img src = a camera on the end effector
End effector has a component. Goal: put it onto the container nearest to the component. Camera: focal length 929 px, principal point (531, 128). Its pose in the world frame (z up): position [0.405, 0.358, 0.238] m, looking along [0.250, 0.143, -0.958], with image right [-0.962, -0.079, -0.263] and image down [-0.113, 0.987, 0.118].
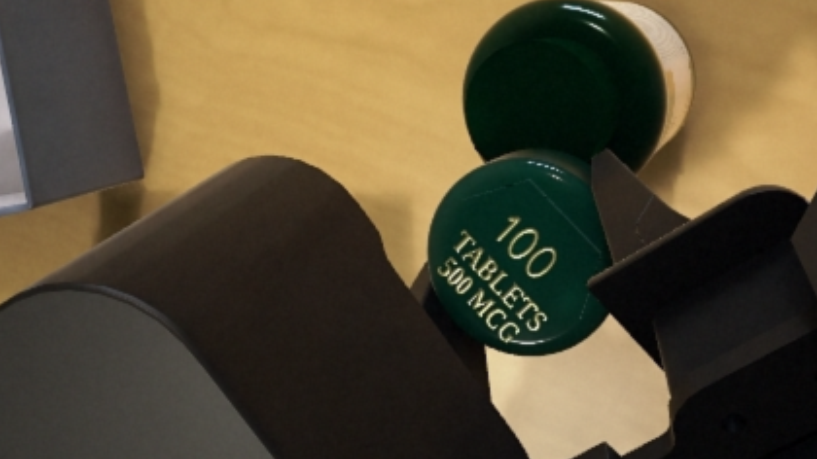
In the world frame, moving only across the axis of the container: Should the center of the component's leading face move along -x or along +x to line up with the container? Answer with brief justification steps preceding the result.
Move right ≈ -3.1 mm, along [-1.00, -0.08, 0.00]
Move down in the image ≈ -26.8 mm, along [-0.08, 1.00, 0.00]
x: -3.1 × -1.0 + -26.8 × -0.08 = 5.2 mm
=> +x

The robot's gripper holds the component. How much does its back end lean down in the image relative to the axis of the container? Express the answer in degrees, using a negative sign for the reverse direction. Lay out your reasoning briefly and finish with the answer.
Leading end at (541, 239)
10 mm back along its center line: (529, 251)
If it were straight, that would be at (529, 251)
The difference has a component of 0.2 px up in the image
At about 4.82 px/mm, that's 0.2 / 4.82 = 0.0 mm
Its back end leans asin(0.0 / 10) = 0° that way
=> 0

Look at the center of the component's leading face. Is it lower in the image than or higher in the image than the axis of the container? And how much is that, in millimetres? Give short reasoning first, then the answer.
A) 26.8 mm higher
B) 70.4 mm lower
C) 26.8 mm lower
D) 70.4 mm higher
Leading end at (541, 239), container at (533, 112)
Gap along the axis ≈ 4.5 mm
Pushed straight on, it lands at (546, 234)
Its miss has a component of 122.0 px down in the image
Scale that way ≈ 4.56 px/mm
Offset = 122.0 / 4.56 = 26.8 mm
=> C

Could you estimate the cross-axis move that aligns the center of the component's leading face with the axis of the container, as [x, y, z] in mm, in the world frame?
[5.3, -26.4, 0.0]

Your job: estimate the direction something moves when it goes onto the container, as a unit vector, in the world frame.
[0.00, 0.00, -1.00]

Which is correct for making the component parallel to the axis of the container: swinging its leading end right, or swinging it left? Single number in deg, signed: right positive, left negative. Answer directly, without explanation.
1

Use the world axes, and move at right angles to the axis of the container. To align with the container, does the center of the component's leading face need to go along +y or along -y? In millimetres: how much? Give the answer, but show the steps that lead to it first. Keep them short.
Move right ≈ -3.1 mm, along [-1.00, -0.08, 0.00]
Move down in the image ≈ -26.8 mm, along [-0.08, 1.00, 0.00]
y: -3.1 × -0.08 + -26.8 × 1.0 = -26.6 mm
=> 26.6 mm -y

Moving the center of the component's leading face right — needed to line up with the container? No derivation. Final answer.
no

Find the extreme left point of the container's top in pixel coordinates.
(464, 110)

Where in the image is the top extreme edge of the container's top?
(533, 39)

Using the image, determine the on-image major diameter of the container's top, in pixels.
144

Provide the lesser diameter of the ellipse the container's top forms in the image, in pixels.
137

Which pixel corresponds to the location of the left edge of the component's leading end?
(453, 234)
